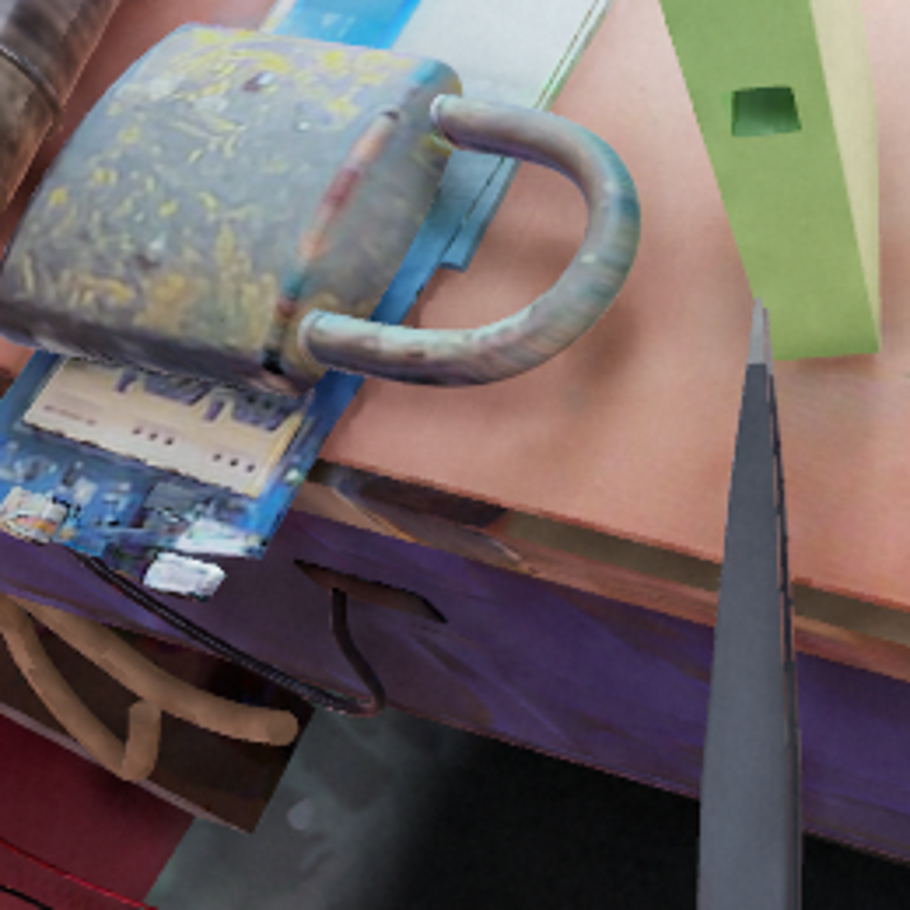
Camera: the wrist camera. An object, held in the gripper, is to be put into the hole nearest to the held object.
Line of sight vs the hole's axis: 47 deg

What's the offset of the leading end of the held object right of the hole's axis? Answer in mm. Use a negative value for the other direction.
+0.6
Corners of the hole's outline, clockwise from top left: (718, 91), (791, 84), (802, 132), (732, 138)
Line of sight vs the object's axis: 59 deg
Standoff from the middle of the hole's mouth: 24.5 mm
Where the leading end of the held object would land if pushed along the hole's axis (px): (767, 96)
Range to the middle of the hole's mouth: 15.2 cm

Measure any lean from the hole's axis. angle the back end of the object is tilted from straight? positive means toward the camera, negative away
-5°

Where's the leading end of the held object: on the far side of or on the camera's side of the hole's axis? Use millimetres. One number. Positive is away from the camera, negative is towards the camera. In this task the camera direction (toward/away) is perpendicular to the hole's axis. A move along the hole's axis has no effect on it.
-2.2

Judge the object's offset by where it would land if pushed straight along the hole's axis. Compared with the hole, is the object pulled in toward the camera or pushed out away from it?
Pulled in
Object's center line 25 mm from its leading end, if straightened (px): (755, 550)
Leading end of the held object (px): (762, 303)

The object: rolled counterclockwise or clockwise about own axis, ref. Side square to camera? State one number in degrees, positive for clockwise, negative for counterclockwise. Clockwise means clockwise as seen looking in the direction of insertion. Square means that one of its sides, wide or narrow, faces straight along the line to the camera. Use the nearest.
-18
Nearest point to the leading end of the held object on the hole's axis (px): (755, 317)
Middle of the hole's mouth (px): (761, 112)
